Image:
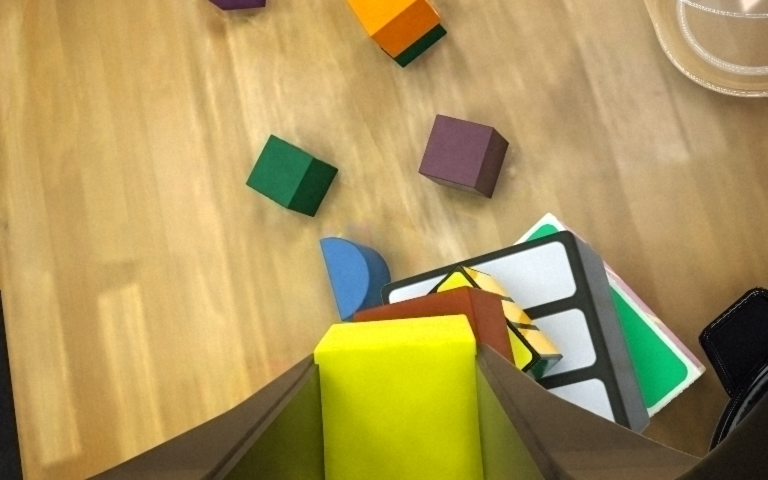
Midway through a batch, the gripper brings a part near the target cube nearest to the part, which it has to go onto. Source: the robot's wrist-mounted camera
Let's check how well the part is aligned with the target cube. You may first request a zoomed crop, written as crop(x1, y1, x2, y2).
crop(180, 110, 550, 480)
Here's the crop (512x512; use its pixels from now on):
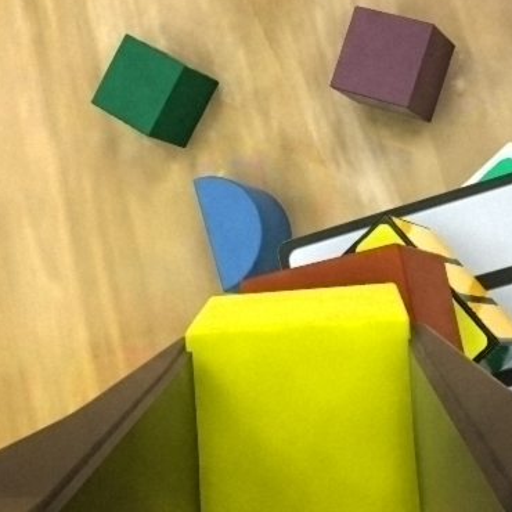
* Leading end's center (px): (309, 381)
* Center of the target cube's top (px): (331, 348)
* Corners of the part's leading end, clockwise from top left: (209, 296), (396, 281), (410, 467), (225, 479)
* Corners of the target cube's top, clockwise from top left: (236, 280), (398, 240), (437, 423), (267, 454)
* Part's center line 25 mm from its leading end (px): (305, 432)
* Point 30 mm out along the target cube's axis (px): (243, 351)
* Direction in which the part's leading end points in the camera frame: [0.05, -0.05, 1.00]
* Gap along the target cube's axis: 7.2 mm
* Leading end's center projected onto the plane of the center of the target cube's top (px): (328, 379)
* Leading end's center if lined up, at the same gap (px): (313, 349)
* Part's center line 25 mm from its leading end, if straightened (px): (230, 390)
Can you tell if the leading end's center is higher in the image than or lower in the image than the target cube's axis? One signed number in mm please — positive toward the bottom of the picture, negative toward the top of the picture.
4.3
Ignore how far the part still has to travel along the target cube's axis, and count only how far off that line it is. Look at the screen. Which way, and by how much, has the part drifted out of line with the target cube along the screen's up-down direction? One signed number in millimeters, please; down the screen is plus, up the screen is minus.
+4.3 mm
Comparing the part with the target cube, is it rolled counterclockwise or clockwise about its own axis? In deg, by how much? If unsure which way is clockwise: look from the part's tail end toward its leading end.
Clockwise, 9 deg
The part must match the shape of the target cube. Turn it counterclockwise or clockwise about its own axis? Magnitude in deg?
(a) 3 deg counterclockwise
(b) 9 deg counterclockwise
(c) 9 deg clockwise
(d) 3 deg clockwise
b
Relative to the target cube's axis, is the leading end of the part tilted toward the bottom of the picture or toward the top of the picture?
Up
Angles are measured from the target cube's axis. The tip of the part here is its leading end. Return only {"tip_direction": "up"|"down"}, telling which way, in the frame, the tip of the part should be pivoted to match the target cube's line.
{"tip_direction": "down"}
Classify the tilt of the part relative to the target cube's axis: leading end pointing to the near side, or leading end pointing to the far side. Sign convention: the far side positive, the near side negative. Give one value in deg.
19
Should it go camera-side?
Yes.
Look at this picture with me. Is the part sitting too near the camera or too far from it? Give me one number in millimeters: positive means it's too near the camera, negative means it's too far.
-0.9 mm
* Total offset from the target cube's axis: 4.4 mm
